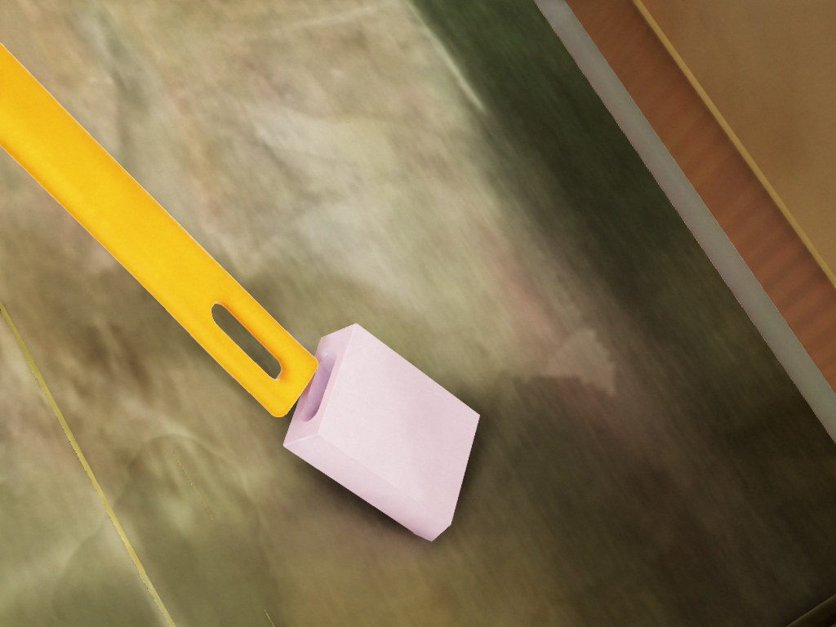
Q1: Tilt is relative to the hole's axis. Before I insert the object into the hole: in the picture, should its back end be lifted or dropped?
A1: Dropped

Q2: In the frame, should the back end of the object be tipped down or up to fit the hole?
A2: down

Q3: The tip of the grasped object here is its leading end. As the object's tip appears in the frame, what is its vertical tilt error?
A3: Tip tilted down

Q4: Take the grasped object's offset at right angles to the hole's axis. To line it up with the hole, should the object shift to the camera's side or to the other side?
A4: the camera's side

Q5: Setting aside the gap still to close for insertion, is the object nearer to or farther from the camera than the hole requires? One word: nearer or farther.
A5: farther

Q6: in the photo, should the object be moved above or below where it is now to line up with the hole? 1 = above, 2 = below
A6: 1

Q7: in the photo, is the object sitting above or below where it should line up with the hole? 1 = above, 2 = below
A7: 2

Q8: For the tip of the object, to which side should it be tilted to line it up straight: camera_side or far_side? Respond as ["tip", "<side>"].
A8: ["tip", "far_side"]
